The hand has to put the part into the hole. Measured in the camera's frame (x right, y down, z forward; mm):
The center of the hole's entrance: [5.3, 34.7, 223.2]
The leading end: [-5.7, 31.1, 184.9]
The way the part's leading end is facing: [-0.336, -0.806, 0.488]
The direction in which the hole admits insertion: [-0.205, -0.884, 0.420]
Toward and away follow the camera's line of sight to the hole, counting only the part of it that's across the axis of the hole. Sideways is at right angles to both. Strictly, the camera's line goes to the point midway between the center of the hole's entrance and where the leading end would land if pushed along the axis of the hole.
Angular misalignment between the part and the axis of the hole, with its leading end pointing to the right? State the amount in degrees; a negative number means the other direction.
-8
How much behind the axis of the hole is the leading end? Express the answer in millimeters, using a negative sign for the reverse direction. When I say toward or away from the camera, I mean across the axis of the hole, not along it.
-37
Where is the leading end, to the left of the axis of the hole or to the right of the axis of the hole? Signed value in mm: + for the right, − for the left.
-11
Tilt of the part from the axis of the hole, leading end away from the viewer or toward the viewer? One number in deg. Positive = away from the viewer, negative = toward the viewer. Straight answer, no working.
5
